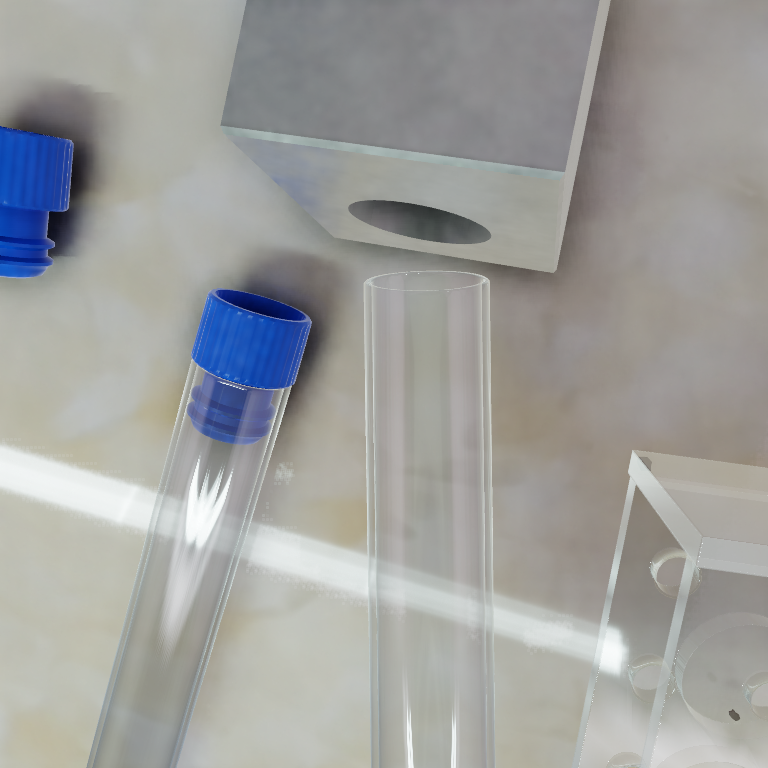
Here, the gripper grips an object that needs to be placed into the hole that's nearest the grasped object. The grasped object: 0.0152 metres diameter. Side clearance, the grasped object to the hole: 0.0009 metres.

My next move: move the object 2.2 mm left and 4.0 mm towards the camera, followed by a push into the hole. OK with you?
No. Swing the object's back end 12° left, pivoting on its leading end. Then make that move, and push it straight in.
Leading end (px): x=426, y=281
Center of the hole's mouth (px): x=419, y=223
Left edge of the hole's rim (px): x=348, y=209
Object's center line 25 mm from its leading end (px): x=429, y=488
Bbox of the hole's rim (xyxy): [348, 200, 490, 244]
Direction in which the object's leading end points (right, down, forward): [-0.01, -1.00, 0.03]
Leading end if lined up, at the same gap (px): x=409, y=272
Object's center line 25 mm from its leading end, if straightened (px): x=385, y=484
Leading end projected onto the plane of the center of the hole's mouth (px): x=435, y=234
